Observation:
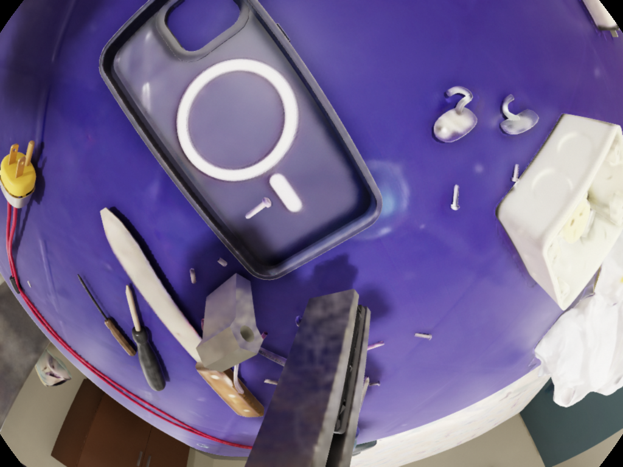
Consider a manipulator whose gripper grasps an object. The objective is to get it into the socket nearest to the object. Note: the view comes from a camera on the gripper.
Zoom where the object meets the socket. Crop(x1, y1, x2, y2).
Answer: crop(210, 300, 330, 420)
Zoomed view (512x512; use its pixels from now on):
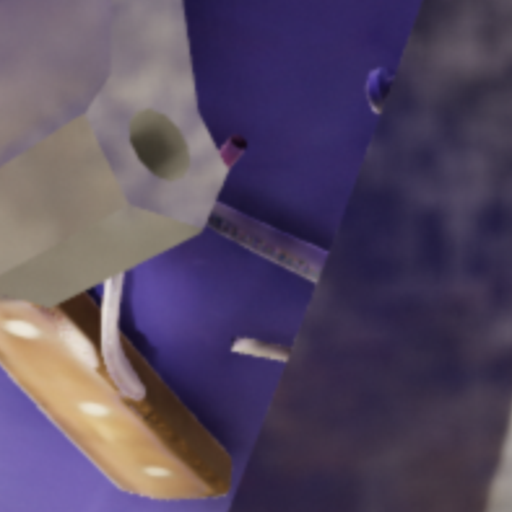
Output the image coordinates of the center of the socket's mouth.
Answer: (160, 144)
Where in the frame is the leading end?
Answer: (375, 96)
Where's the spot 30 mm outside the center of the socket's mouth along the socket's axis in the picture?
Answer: (358, 20)
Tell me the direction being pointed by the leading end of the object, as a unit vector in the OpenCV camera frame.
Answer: [-0.84, 0.44, 0.31]
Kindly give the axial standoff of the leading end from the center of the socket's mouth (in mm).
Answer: 28.3 mm
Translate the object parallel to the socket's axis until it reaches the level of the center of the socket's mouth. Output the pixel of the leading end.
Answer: (182, 206)
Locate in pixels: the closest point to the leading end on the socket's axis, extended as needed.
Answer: (346, 29)
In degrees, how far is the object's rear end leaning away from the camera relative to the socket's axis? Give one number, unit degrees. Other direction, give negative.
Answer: -1
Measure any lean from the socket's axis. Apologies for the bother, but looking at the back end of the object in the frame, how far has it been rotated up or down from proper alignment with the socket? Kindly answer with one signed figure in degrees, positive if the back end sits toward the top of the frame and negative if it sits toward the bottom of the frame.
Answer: -10°
